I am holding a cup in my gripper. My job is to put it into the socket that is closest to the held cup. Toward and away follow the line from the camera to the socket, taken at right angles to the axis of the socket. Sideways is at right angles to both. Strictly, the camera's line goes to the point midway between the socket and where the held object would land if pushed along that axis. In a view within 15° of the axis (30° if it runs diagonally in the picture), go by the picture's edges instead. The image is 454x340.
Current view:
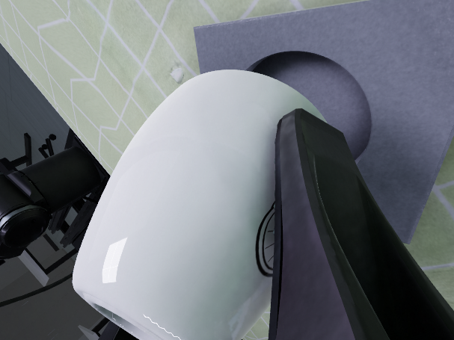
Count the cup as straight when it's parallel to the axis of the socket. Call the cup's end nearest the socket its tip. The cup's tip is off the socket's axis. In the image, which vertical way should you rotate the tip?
Down
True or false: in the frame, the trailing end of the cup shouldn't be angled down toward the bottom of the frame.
True
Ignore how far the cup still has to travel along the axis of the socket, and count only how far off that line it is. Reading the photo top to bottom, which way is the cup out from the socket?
Toward the top
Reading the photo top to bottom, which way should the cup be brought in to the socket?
Toward the bottom
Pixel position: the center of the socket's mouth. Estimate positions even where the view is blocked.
[287, 128]
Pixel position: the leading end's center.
[240, 156]
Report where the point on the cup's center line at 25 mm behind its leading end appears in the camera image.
[216, 195]
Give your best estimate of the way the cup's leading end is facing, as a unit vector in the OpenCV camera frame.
[0.44, -0.67, 0.59]
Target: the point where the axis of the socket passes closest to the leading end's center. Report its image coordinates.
[248, 165]
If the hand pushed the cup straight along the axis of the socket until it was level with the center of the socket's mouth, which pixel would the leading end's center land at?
[282, 120]
